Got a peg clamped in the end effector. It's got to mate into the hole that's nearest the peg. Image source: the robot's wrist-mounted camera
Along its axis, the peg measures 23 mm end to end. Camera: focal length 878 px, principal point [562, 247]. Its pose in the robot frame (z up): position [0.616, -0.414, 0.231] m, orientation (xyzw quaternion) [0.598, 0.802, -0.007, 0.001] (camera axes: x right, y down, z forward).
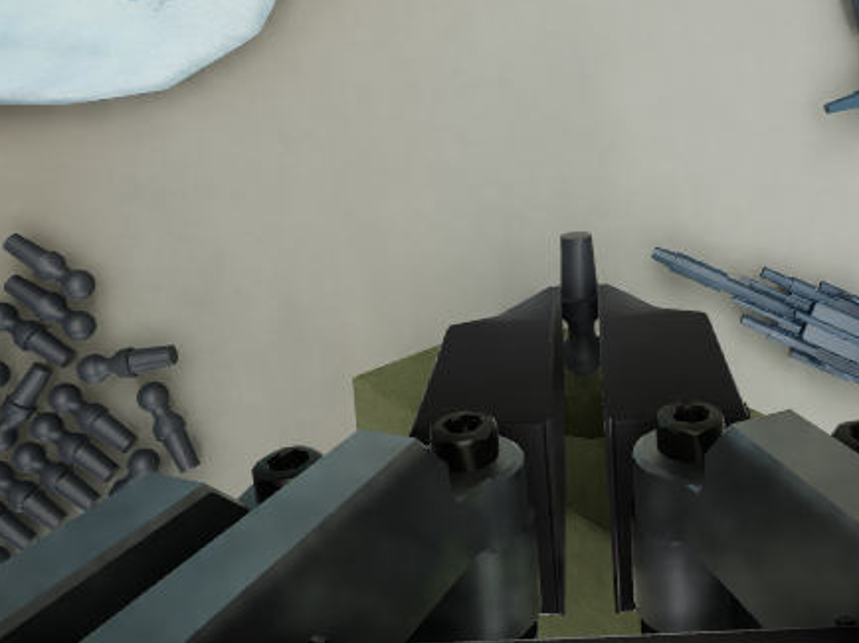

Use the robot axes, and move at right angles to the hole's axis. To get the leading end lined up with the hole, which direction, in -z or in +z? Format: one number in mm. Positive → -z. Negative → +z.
-9.3

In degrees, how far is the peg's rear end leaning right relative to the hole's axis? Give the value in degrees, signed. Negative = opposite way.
-4

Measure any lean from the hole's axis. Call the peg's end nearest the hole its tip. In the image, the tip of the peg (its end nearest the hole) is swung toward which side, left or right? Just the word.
right

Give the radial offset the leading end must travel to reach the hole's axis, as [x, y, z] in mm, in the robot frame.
[3.0, 1.6, 9.3]

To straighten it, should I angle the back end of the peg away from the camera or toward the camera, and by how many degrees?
Toward the camera, 4 degrees

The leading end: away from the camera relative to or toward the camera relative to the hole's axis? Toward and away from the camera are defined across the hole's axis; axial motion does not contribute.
away

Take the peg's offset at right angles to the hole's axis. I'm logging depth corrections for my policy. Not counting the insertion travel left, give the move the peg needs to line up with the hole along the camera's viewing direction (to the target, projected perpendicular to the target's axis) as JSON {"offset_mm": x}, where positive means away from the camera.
{"offset_mm": -9.8}

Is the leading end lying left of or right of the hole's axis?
left

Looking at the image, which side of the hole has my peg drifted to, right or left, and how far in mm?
Left, 0.9 mm

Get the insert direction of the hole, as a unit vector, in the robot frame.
[0.90, 0.26, -0.34]
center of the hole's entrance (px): [589, 414]
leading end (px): [584, 374]
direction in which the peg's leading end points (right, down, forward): [0.06, 0.96, 0.27]
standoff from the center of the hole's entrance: 1.6 mm
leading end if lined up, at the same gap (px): [589, 405]
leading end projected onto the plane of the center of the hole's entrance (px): [584, 383]
